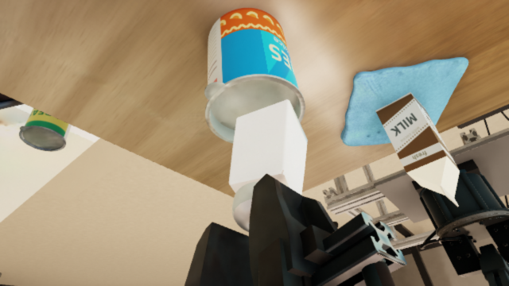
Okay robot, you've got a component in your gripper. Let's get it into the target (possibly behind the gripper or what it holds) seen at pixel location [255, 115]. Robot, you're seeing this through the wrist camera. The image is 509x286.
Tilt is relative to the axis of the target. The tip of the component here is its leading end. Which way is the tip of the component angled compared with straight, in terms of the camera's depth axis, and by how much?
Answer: Away from the camera, 17°

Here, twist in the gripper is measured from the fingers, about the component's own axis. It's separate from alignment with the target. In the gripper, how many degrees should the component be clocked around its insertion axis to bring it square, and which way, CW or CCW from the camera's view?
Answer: 31° CCW

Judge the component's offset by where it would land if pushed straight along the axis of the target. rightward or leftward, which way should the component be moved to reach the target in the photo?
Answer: leftward

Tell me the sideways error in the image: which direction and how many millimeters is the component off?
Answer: Right, 8.7 mm

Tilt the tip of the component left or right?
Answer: Left

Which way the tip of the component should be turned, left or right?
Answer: It should be turned to the left.

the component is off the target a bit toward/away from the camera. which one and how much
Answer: toward, 1.9 mm

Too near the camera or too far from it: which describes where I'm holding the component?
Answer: Too near the camera.
